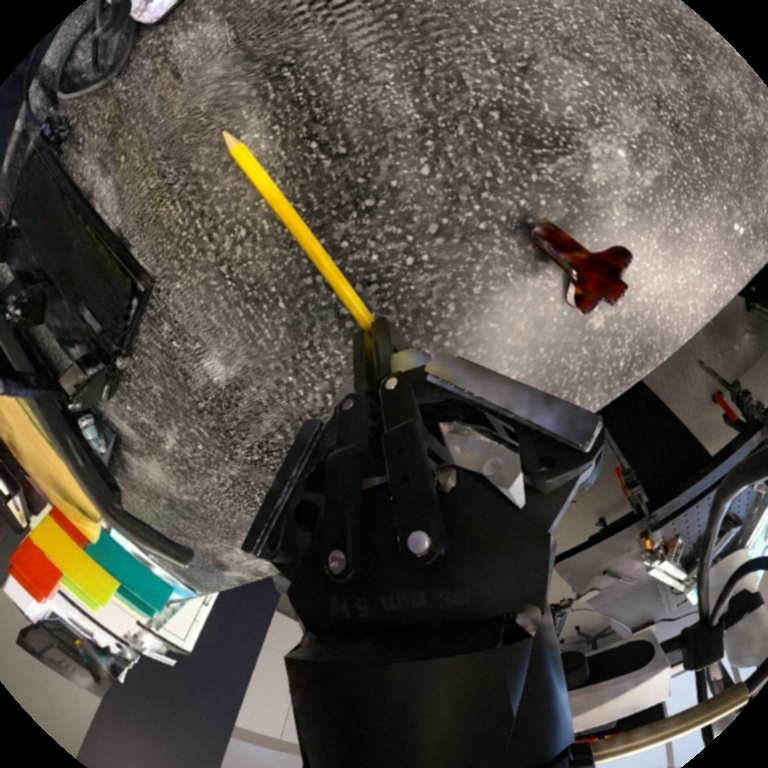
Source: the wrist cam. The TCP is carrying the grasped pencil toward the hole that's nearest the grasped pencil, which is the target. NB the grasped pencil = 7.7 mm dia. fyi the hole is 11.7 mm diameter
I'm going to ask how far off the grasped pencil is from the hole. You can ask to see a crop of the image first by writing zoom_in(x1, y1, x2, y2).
zoom_in(400, 400, 500, 500)
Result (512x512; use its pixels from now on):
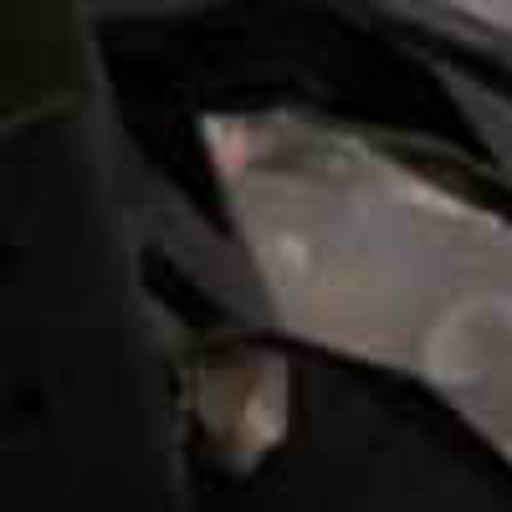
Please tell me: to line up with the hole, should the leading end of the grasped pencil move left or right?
Left
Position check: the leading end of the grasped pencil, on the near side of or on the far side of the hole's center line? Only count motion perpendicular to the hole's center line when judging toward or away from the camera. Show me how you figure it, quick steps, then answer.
Leading end at (229, 157), hole at (263, 273)
Gap along the axis ≈ 13.8 mm
Pushed straight in, it lands at (287, 239)
Its miss has a component of 13.5 px to the far side
Scale that way ≈ 4.91 px/mm
Offset = 13.5 / 4.91 = 2.7 mm
Final answer: Far side
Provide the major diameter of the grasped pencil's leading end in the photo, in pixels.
61 px
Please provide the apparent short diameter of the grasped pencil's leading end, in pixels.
39 px
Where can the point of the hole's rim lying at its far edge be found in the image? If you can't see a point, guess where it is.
(247, 249)
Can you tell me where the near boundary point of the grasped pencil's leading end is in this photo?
(241, 173)
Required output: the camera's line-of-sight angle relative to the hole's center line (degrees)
55°
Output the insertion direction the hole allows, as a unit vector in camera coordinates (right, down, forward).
[0.57, 0.76, 0.32]
